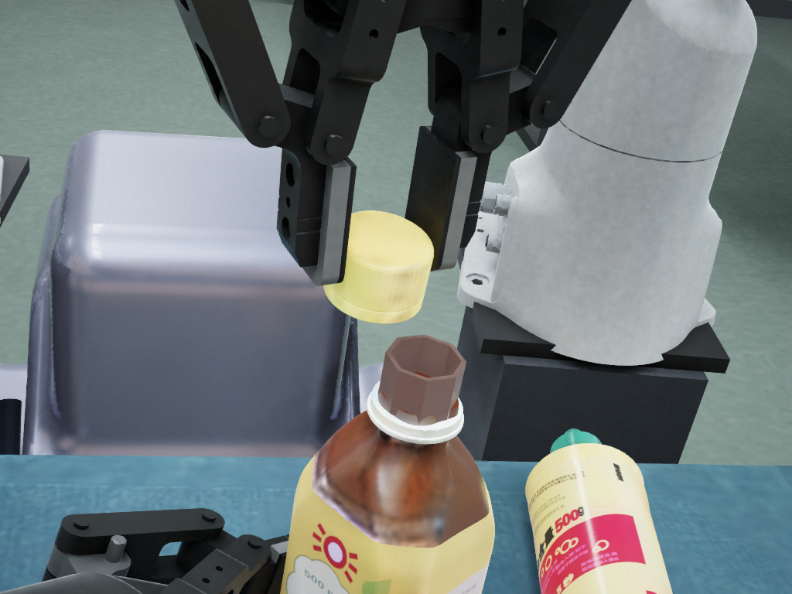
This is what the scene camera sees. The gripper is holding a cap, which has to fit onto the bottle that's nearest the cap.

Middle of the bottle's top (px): [426, 357]
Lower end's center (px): [373, 291]
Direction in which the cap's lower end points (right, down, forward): [-0.19, 0.78, 0.59]
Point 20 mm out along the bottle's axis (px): [437, 300]
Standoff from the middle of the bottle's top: 18.5 mm
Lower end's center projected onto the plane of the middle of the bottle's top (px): [365, 343]

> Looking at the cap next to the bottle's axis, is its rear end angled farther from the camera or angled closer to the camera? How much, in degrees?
Closer, 6°

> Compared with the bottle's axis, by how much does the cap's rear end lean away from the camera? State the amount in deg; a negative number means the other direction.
-6

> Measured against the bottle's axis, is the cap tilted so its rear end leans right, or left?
Right

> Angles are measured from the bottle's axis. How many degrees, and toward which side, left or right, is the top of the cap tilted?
3 degrees, right
